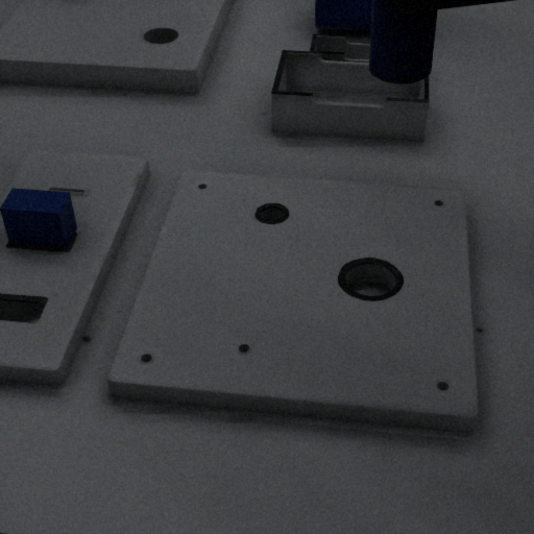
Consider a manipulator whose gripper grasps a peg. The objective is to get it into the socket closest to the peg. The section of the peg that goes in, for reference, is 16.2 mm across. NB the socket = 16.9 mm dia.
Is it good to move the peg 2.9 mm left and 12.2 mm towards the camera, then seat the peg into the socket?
Not yet. That move goes the wrong way. Shift the peg 2.9 mm left and 12.2 mm away from the camera. Then guide it straight in.
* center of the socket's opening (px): (370, 278)
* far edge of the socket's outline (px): (372, 262)
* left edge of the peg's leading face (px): (368, 68)
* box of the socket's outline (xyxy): [345, 262, 396, 296]
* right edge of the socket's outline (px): (396, 281)
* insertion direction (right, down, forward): [0.01, 0.75, 0.66]
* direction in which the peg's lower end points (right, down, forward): [0.03, 0.75, 0.66]
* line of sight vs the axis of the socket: 48 deg
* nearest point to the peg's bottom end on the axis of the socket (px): (391, 47)
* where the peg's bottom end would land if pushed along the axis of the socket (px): (377, 304)
